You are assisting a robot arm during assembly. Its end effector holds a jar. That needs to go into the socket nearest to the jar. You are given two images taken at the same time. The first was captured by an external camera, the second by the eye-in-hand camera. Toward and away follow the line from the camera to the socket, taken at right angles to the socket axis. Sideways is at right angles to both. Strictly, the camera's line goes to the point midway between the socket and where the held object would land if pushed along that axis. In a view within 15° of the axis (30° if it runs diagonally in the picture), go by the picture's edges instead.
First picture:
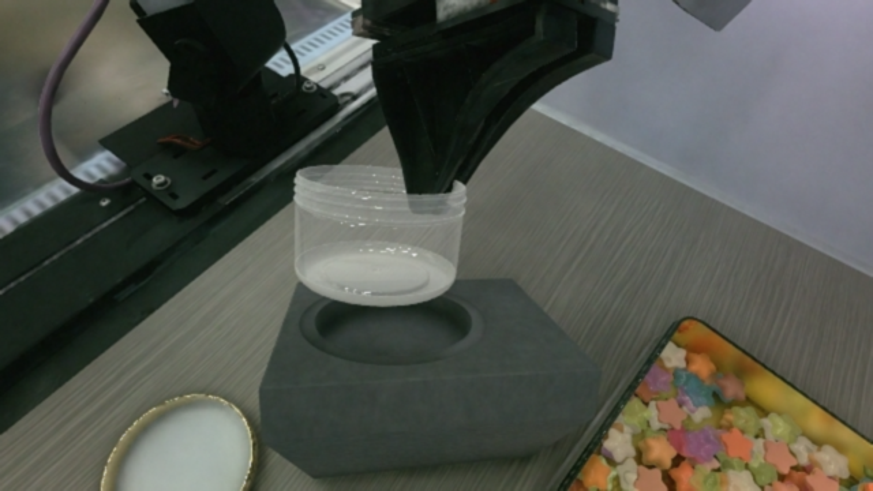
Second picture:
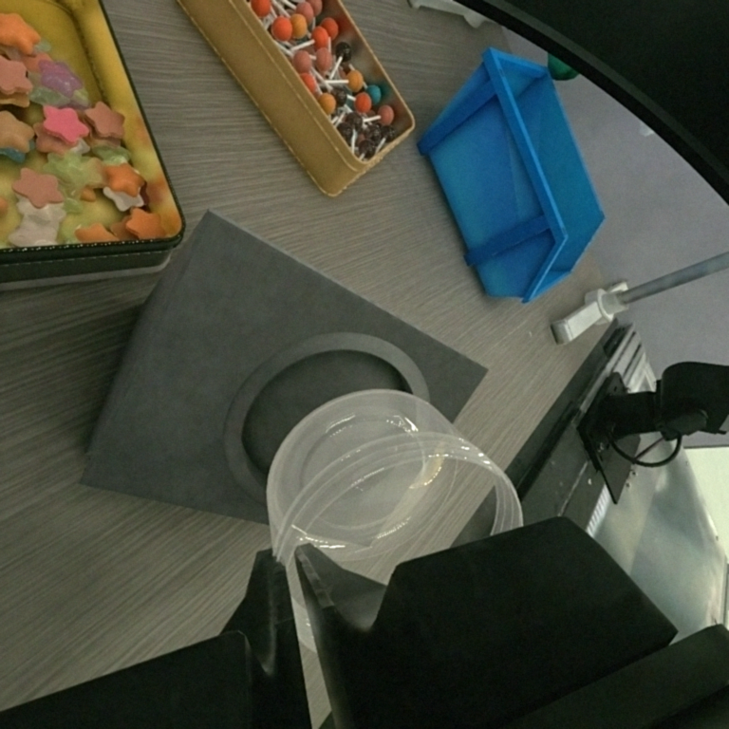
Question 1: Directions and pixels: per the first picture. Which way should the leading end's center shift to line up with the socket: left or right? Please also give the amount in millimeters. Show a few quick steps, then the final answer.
Leading end at [376, 277], socket at [394, 316]
Gap along the axis ≈ 21.8 mm
Pushed straight in, it lands at [376, 315]
Its miss has a component of 18.6 px left
Scale that way ≈ 1.88 px/mm
Offset = 18.6 / 1.88 = 9.9 mm
Answer: Right, 9.9 mm
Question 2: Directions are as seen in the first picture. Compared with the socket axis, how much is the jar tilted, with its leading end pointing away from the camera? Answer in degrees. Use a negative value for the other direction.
2
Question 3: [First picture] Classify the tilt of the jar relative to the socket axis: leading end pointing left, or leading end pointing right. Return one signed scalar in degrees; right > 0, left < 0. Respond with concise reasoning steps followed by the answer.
Leading end at [376, 277]
50 mm back along its center line: [383, 182]
If it were straight, that would be at [377, 181]
The difference has a component of 5.4 px right
At about 2.05 px/mm, that's 5.4 / 2.05 = 2.6 mm
Its rear end leans asin(2.6 / 50) = 3° that way, so its leading end points left
Answer: -3
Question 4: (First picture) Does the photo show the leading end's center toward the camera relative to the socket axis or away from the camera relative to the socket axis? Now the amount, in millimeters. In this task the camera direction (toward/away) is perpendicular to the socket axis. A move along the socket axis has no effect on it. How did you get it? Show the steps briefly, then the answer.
The first picture: leading end at [376, 277], socket at [394, 316]
The second picture: leading end at [363, 471], socket at [334, 433]
Let g be the gap along the axis, d the offset away from the first picture's camera, and s the offset to the right in the first picture
s ≈ -9.9 mm
In the first picture it looks 20.4 mm out along the axis: 0.91 g + 0.42 d + 0.01 s = 20.4
In the second picture it looks 4.2 mm across the axis (right is positive): -0.82 d - 0.57 s = 4.2
Solving: g = 21.7 mm, d = 1.8 mm
Answer: Away, 1.8 mm
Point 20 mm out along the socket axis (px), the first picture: [395, 281]
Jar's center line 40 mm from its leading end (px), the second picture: [397, 540]
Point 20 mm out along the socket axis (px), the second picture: [346, 458]
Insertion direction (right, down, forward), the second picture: [-0.31, -0.39, 0.87]
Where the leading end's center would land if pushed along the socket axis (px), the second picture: [349, 443]
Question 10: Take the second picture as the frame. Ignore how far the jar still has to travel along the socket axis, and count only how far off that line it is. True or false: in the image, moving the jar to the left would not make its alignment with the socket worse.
True
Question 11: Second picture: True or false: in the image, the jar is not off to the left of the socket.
True
